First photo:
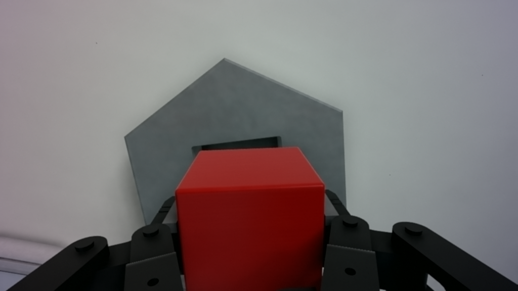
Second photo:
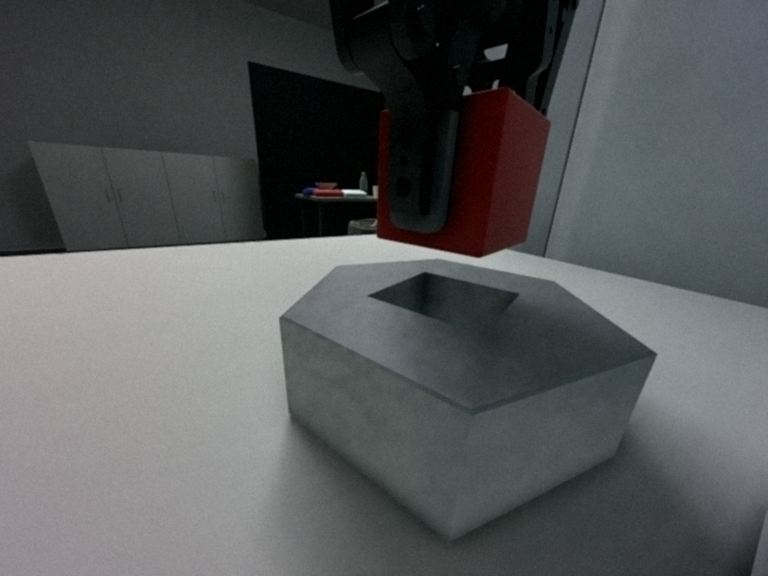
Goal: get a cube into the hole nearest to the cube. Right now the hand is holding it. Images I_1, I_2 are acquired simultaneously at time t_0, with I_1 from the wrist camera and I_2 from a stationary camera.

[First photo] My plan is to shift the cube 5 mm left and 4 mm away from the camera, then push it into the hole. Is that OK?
No. Roll the cube 5° counterclockwise, as seen from its rear end. Then make that move, and guide it straight in.
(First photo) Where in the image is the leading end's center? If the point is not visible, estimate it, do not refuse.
(251, 194)
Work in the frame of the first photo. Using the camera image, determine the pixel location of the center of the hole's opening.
(241, 183)
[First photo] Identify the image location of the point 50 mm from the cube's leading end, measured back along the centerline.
(253, 253)
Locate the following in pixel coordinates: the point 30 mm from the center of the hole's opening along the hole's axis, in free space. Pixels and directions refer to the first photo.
(240, 205)
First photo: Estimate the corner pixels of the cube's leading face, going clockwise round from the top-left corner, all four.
(199, 150), (298, 146), (298, 234), (206, 238)
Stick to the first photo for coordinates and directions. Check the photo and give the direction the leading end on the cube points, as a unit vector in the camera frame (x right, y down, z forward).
[-0.04, -0.25, 0.97]
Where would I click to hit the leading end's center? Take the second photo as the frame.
(452, 240)
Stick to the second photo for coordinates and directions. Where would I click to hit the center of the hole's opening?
(446, 294)
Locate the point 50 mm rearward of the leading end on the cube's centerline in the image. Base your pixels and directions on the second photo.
(467, 115)
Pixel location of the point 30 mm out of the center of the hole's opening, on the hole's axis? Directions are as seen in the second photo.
(454, 230)
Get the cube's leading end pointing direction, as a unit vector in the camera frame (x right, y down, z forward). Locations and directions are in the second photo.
[-0.04, 0.94, 0.34]
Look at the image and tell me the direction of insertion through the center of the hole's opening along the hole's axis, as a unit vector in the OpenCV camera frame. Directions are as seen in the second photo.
[-0.04, 0.94, 0.34]
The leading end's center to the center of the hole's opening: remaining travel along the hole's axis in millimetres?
24 mm
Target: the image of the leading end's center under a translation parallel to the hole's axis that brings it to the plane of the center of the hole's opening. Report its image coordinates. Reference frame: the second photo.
(446, 290)
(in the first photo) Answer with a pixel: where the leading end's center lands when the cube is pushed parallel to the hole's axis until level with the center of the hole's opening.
(250, 177)
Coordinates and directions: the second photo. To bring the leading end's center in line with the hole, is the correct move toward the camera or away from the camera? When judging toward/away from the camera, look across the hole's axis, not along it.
Toward
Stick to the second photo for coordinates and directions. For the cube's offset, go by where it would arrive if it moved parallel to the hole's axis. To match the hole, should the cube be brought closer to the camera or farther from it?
Closer
